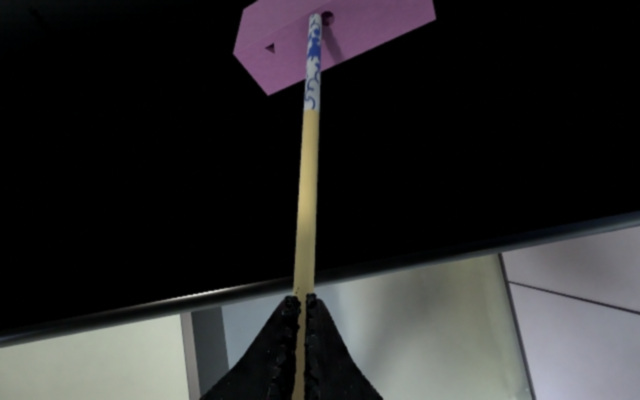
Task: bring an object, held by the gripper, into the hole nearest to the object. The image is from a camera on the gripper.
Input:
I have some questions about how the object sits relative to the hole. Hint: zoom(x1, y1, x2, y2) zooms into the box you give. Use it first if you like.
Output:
zoom(250, 0, 350, 100)
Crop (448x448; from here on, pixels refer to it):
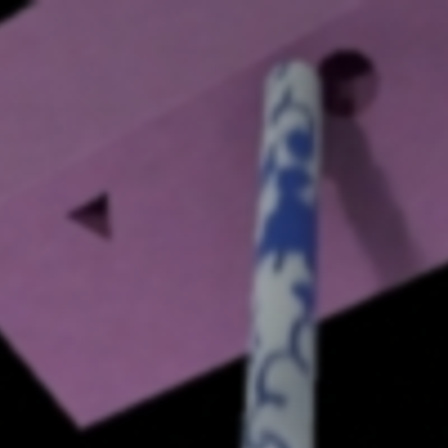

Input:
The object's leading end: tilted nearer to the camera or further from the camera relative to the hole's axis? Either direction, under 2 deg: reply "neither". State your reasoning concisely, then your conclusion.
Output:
Leading end at [294, 86]
50 mm back along its center line: [282, 348]
If it were straight, that would be at [290, 341]
The difference has a component of 7.2 px further from the camera
At about 7.87 px/mm, that's 7.2 / 7.87 = 0.9 mm
Its rear end leans asin(0.9 / 50) = 1° that way, so its leading end points nearer to the camera
=> neither

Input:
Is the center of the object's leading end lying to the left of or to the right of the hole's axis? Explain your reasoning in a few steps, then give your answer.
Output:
Leading end at [294, 86], hole at [345, 84]
Gap along the axis ≈ 6.8 mm
Pushed straight in, it lands at [294, 57]
Its miss has a component of 50.9 px to the left
Scale that way ≈ 7.65 px/mm
Offset = 50.9 / 7.65 = 6.7 mm
=> left

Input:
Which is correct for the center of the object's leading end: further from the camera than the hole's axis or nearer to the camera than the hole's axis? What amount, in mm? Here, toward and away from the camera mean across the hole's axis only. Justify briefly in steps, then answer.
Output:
Leading end at [294, 86], hole at [345, 84]
Gap along the axis ≈ 6.8 mm
Pushed straight in, it lands at [294, 57]
Its miss has a component of 27.6 px nearer to the camera
Scale that way ≈ 7.84 px/mm
Offset = 27.6 / 7.84 = 3.5 mm
=> 3.5 mm nearer

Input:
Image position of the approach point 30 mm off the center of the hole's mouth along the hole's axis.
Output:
[348, 221]

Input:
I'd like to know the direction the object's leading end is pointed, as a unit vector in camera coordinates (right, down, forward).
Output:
[0.02, -0.86, 0.50]

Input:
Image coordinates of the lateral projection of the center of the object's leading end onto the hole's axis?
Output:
[346, 113]
